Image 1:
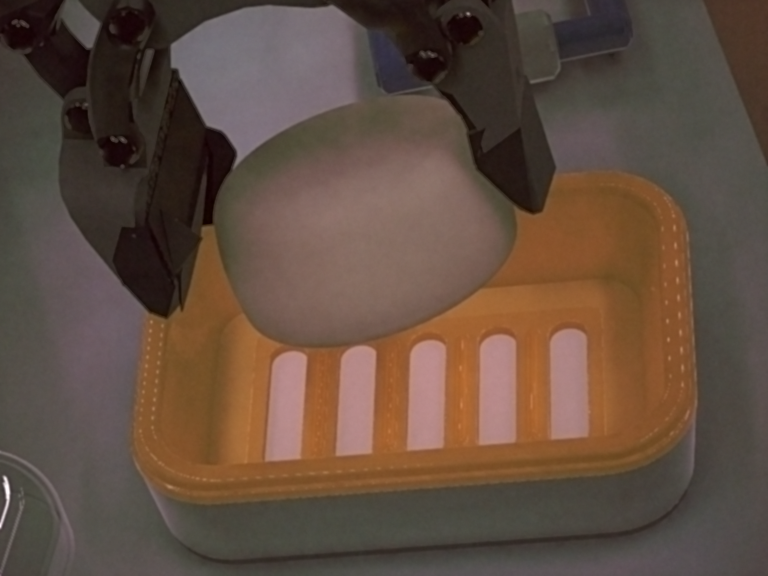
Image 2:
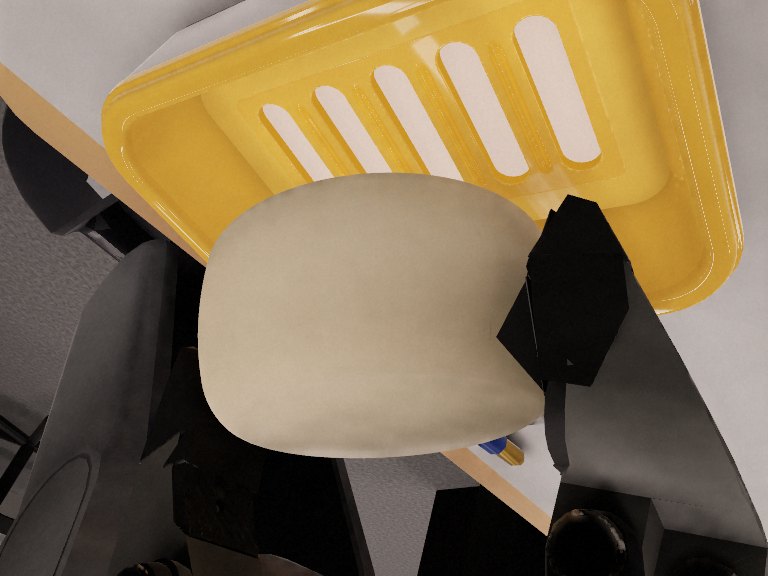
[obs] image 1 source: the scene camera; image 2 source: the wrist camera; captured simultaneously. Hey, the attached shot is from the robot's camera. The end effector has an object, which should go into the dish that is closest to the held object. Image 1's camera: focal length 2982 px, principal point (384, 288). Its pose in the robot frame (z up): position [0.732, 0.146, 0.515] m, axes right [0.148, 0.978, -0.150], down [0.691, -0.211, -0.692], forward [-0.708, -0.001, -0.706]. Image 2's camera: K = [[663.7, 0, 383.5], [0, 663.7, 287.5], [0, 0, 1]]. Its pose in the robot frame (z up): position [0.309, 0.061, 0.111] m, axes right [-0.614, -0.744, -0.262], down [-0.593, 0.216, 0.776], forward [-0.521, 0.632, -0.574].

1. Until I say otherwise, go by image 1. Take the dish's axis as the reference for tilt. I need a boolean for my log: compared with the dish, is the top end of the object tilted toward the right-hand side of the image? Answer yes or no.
no
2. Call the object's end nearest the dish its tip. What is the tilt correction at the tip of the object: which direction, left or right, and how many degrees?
Left, 7°
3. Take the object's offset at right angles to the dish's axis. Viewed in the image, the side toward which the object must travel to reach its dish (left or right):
Right
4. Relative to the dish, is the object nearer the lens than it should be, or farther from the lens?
Nearer
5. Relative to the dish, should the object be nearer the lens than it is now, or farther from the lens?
Farther
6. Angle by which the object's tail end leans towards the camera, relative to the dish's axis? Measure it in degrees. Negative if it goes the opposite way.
-19
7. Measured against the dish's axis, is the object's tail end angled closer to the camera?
No
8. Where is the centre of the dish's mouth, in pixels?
(410, 319)
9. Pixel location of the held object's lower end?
(385, 277)
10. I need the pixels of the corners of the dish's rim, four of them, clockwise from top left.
(176, 219), (657, 176), (670, 429), (148, 470)
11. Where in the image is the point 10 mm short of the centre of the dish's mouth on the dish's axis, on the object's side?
(404, 289)
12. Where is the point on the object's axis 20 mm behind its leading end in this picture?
(357, 202)
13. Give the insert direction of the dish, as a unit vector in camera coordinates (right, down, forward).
[0.15, 0.69, 0.71]
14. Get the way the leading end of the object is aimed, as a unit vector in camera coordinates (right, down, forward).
[0.31, 0.85, 0.43]
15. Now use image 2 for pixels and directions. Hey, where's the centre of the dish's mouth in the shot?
(393, 213)
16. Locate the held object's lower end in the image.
(378, 262)
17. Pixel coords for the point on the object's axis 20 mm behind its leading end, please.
(383, 356)
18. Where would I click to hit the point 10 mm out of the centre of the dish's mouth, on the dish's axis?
(382, 247)
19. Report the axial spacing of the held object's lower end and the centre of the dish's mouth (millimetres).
17.8
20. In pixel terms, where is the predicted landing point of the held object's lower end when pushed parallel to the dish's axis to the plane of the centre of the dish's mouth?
(400, 201)
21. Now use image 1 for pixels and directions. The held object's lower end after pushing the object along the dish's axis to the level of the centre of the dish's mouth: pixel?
(396, 330)
